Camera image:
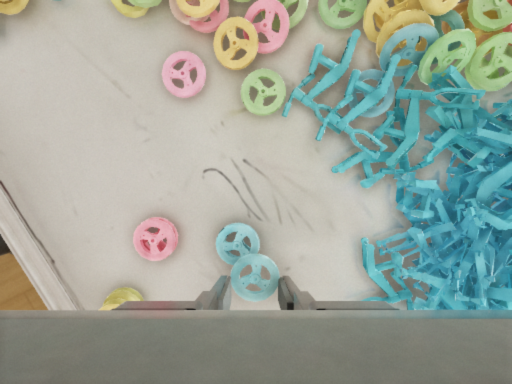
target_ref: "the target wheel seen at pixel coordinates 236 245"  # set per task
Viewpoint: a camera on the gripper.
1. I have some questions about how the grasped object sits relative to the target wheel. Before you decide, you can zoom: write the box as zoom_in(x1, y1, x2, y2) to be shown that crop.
zoom_in(190, 210, 340, 360)
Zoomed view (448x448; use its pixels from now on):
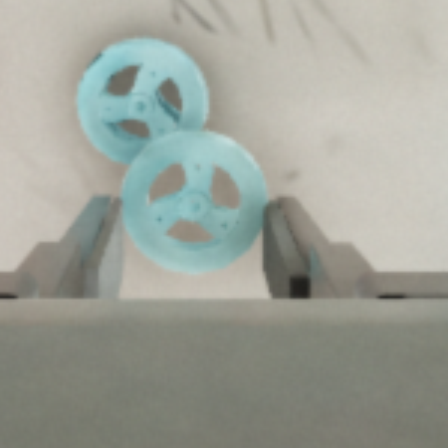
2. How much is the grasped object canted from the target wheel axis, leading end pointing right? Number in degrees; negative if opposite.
-4
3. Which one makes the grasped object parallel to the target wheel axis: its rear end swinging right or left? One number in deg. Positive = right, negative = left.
-4
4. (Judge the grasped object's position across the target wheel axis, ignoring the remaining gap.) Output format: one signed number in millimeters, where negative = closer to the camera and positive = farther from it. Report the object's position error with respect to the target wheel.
10.5
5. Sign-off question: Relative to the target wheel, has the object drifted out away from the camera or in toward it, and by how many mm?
Out away from the camera, 10.5 mm
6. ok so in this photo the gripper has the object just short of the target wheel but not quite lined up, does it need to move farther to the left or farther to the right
farther to the left
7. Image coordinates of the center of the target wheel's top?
(139, 106)
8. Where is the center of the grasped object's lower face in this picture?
(194, 196)
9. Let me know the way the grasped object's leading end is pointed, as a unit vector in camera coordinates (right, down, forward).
[-0.01, -0.09, 1.00]
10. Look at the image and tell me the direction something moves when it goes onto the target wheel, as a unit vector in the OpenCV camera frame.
[0.06, -0.09, 0.99]
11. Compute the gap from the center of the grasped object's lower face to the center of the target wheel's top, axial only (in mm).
14.4 mm
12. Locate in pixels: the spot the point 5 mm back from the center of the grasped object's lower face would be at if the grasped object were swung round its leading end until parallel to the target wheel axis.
(192, 207)
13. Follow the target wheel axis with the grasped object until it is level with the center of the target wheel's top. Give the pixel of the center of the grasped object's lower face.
(198, 169)
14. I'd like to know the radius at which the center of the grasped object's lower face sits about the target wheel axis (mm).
19.9 mm
